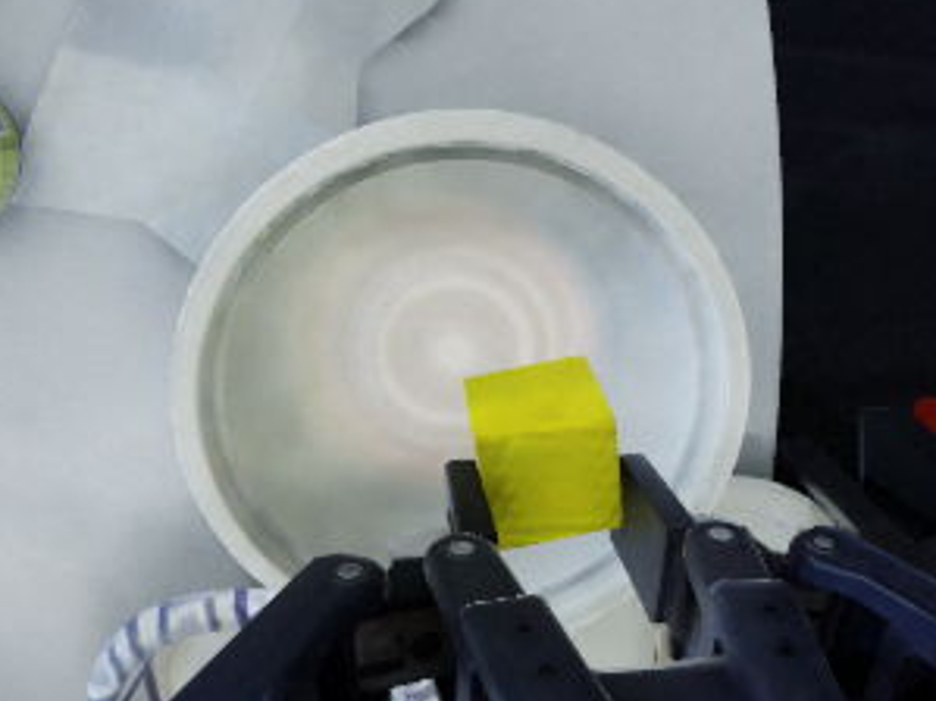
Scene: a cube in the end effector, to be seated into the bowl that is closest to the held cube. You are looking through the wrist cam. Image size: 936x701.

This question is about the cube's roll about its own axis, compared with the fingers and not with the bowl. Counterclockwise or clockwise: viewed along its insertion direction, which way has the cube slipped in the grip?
It has slipped counterclockwise in the grip.
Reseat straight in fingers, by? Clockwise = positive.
+11°
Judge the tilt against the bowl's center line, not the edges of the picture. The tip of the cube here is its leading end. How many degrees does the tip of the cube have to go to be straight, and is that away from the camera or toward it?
7°, away from the camera
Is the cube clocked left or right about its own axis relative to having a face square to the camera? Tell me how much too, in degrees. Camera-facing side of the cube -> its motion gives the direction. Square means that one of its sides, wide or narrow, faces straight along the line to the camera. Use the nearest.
Right, 7 deg
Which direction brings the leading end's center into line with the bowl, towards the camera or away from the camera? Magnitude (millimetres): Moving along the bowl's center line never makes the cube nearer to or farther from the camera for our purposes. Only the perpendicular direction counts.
Away, 1.3 mm
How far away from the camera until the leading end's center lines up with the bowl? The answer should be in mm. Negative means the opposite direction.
1.3
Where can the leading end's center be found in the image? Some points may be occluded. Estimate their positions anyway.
(532, 417)
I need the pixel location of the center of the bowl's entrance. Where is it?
(469, 418)
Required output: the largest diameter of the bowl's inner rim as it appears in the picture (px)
524 px
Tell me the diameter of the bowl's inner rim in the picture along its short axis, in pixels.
484 px
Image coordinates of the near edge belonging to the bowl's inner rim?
(381, 155)
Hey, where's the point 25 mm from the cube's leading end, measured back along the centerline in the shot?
(550, 477)
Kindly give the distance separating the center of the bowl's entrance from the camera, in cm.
19.9 cm
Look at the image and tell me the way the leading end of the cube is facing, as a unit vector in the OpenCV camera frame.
[0.00, -0.55, 0.84]
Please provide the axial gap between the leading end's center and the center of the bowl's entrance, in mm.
13.3 mm
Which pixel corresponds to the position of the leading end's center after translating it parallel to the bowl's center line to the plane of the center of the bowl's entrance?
(524, 397)
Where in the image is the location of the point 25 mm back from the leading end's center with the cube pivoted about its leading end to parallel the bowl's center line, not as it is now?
(550, 465)
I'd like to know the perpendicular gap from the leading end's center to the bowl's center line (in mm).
15.1 mm
